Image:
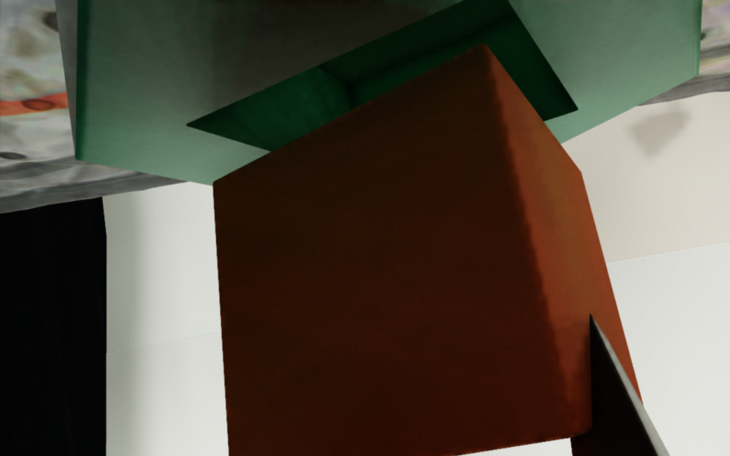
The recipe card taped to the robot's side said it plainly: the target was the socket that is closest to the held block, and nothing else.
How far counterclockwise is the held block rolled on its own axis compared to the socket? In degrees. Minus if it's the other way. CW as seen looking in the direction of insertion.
+2
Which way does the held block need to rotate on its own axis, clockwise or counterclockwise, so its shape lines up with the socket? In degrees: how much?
2° clockwise
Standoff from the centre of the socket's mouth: 10 mm
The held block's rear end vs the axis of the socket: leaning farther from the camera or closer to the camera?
Closer
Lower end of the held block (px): (415, 174)
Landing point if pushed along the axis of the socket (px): (407, 129)
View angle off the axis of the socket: 68°
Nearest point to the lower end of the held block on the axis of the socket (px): (415, 164)
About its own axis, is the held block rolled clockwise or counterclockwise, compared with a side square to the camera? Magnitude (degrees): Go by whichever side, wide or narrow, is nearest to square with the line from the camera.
27° counterclockwise
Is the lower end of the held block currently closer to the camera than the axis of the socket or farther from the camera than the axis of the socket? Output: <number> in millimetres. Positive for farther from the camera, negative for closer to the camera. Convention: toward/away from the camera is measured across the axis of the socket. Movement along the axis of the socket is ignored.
+7
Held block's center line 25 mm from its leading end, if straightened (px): (435, 288)
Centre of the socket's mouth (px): (407, 116)
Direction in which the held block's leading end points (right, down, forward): [-0.17, -0.95, 0.27]
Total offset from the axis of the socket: 7 mm
